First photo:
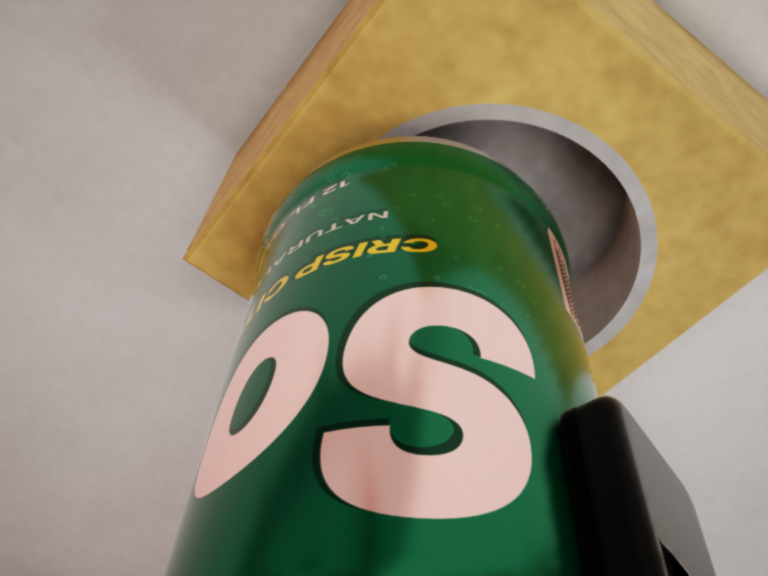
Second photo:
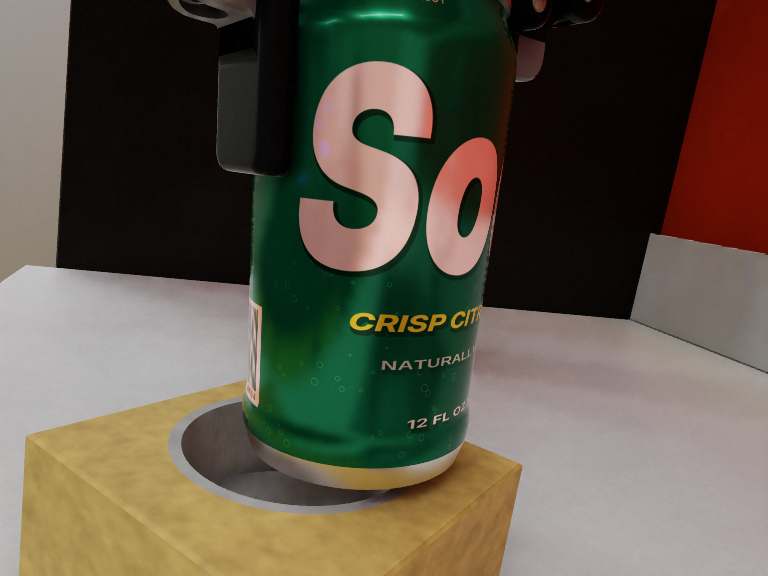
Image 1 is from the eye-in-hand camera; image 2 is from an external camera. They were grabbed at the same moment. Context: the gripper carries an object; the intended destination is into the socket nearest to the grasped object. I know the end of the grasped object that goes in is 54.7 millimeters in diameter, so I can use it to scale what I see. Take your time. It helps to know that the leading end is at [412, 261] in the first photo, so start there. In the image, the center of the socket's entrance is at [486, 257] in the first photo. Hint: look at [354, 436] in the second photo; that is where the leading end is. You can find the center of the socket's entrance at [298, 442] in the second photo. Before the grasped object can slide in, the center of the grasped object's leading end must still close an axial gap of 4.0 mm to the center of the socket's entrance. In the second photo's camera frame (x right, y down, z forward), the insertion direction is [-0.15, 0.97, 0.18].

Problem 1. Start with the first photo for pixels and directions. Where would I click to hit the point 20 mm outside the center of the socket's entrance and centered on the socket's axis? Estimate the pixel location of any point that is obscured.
[484, 323]
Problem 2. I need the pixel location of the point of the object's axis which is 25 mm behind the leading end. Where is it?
[410, 348]
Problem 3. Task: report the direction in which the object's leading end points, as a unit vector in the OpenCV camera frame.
[0.04, -0.58, 0.81]
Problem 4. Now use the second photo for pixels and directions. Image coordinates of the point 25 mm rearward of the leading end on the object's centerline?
[362, 339]
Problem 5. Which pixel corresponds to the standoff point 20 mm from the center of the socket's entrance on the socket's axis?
[309, 366]
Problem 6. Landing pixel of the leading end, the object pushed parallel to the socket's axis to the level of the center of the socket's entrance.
[352, 451]
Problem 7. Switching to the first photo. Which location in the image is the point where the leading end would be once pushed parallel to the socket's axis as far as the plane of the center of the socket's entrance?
[414, 249]
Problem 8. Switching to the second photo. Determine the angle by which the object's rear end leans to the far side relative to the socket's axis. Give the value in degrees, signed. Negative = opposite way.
-0.4
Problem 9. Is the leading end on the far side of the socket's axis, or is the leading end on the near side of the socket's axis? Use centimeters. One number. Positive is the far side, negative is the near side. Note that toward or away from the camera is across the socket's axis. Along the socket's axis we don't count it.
-0.07
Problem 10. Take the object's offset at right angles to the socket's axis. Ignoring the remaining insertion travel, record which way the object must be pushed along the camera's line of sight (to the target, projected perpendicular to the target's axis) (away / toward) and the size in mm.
Away, 0.7 mm
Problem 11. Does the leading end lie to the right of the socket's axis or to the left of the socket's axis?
Right
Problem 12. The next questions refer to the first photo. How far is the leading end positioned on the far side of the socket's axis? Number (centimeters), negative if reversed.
-0.04
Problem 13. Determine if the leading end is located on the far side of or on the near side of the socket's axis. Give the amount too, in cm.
0.04 cm to the near side
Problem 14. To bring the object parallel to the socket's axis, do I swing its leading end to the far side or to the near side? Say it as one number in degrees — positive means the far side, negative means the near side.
-0.5
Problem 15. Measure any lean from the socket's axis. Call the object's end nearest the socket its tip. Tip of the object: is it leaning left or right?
Left.
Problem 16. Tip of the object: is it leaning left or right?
Left.
